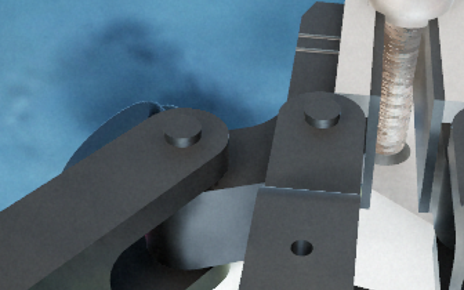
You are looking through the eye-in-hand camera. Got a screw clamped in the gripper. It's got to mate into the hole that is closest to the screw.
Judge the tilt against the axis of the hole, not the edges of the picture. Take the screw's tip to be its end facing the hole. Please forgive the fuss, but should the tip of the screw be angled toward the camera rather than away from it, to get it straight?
Yes
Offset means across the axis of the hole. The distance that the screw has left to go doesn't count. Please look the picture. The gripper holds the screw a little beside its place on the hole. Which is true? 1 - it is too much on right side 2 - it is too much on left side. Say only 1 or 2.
1
